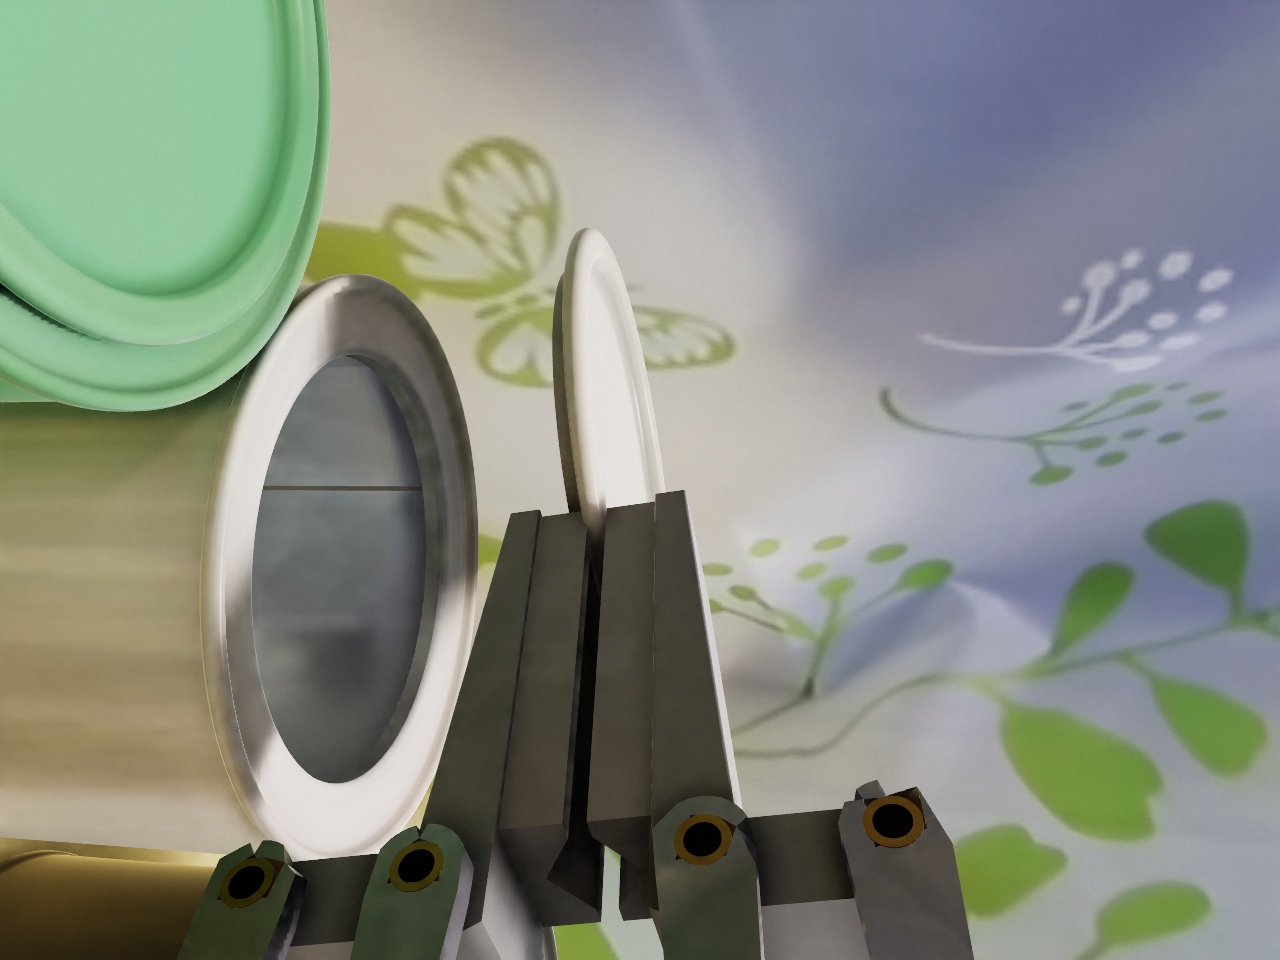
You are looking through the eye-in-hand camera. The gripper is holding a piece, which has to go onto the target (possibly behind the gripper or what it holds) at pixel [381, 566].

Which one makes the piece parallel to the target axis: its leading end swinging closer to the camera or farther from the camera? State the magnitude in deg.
3° farther
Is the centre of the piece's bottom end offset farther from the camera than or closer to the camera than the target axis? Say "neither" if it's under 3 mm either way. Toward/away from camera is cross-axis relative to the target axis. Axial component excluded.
farther
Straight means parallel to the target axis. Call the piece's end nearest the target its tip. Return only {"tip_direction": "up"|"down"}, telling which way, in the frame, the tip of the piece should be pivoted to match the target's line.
{"tip_direction": "up"}
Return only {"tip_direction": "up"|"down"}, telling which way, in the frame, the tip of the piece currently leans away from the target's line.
{"tip_direction": "down"}
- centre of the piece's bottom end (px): (601, 466)
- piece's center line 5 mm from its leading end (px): (627, 462)
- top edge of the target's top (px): (388, 278)
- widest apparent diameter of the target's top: 597 px
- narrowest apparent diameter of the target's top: 259 px
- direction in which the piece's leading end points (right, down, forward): [-0.98, 0.14, 0.14]
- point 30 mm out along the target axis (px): (543, 570)
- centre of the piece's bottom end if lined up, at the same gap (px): (577, 571)
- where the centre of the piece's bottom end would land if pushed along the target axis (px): (421, 465)
